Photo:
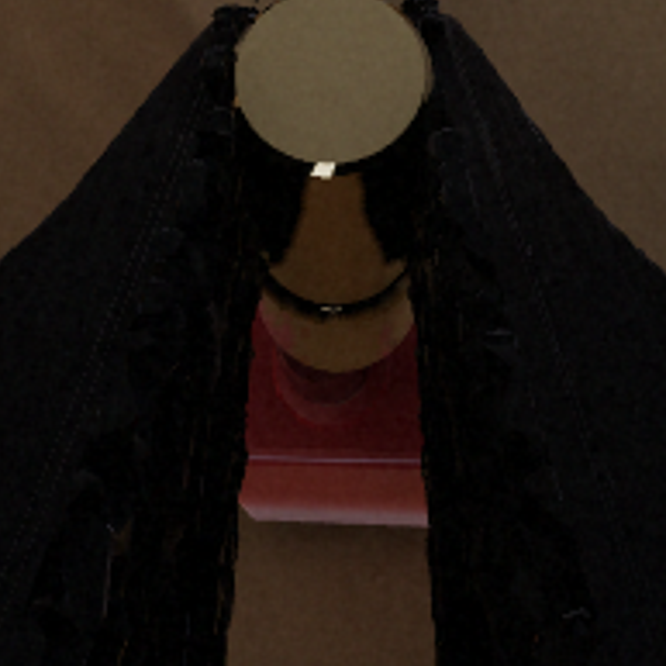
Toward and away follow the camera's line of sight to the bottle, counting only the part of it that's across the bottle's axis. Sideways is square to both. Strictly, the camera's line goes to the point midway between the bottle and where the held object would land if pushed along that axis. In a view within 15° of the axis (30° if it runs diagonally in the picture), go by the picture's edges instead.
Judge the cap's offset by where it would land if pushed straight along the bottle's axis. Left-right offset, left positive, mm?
-4 mm

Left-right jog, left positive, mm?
4 mm

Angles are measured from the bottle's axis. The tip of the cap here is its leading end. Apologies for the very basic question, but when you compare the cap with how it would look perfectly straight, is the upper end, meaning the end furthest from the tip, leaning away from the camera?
No

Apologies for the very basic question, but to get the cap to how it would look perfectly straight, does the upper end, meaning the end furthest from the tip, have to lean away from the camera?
Yes

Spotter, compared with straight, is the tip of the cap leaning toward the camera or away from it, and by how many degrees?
Away from the camera, 1.9°

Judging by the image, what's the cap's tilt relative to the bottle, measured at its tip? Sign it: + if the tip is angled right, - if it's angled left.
-4.9°

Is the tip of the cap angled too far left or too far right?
Too far left

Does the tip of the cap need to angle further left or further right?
Further right

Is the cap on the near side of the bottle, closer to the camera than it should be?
Yes
